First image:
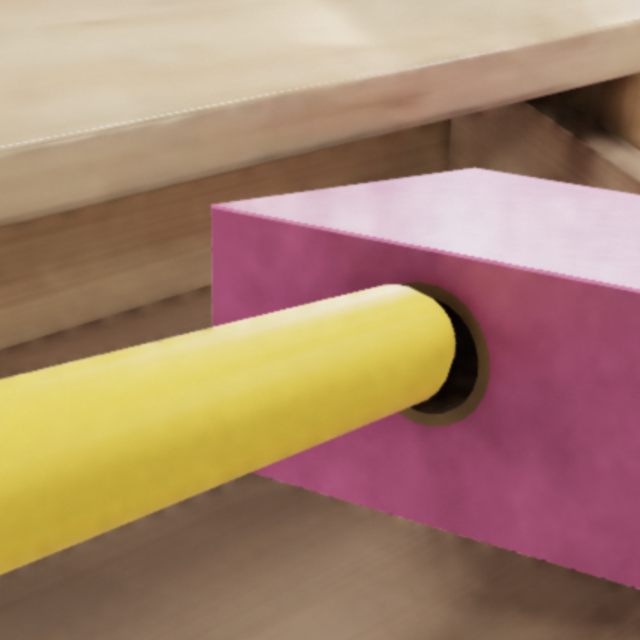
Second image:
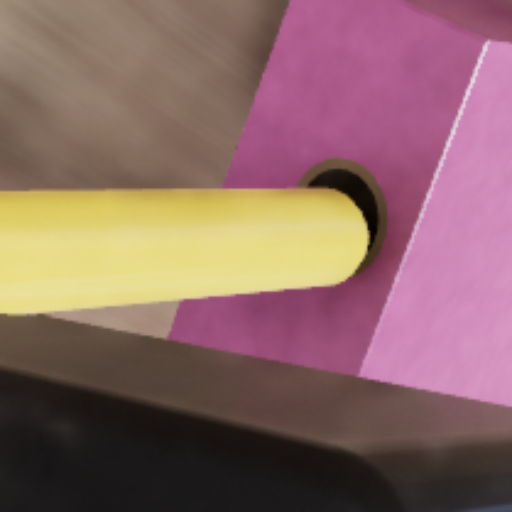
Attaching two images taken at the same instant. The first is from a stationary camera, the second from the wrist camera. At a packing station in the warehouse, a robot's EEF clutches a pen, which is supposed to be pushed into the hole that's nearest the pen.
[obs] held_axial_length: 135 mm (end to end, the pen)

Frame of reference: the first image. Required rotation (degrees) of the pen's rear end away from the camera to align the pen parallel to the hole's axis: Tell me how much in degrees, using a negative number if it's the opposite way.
1
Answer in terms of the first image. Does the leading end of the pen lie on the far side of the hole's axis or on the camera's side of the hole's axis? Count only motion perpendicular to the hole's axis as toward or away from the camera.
camera's side
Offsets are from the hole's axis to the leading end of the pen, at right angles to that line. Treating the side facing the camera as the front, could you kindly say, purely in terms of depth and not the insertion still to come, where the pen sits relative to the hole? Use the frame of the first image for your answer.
In front of it
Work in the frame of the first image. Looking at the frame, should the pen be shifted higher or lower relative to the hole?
Lower
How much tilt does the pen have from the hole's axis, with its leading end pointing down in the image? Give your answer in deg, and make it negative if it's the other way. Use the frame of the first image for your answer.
1
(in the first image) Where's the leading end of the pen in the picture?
(415, 338)
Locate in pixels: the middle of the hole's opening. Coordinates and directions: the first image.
(425, 355)
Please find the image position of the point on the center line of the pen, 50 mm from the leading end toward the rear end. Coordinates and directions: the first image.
(30, 465)
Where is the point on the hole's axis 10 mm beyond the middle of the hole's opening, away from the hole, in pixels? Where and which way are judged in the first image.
(372, 375)
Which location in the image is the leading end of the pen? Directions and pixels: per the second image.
(336, 236)
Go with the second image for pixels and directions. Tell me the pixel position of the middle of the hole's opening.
(337, 218)
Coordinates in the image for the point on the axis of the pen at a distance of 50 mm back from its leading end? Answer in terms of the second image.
(126, 250)
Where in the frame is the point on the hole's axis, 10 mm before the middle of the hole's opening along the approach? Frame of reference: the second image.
(300, 219)
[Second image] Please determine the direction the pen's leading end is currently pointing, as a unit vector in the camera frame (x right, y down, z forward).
[0.58, 0.09, 0.81]
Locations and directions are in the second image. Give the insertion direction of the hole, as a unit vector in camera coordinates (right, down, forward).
[0.59, 0.10, 0.80]
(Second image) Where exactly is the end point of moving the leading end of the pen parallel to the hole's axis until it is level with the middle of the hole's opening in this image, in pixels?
(350, 235)
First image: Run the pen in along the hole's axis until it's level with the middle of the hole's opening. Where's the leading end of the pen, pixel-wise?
(435, 331)
